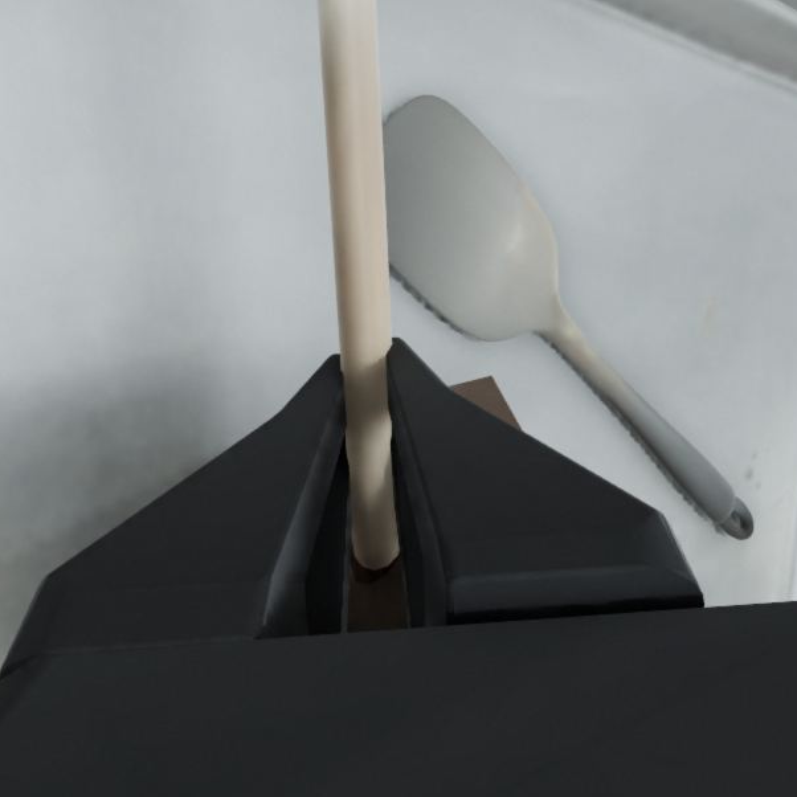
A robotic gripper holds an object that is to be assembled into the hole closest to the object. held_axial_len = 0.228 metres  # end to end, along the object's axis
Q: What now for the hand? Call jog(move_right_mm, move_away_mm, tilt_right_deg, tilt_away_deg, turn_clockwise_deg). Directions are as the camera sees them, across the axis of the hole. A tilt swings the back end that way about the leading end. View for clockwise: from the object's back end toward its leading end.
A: jog(0.2, 5.2, -11, 2, 0)
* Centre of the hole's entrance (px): (375, 537)
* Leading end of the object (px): (377, 548)
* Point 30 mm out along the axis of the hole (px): (336, 398)
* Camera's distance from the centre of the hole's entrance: 14.3 cm
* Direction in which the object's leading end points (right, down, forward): [0.04, 0.97, 0.25]
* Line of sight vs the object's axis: 56°
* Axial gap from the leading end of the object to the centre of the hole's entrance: 1 mm
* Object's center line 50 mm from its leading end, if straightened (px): (306, 296)
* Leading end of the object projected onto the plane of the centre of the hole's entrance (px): (378, 553)
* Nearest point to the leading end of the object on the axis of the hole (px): (374, 533)
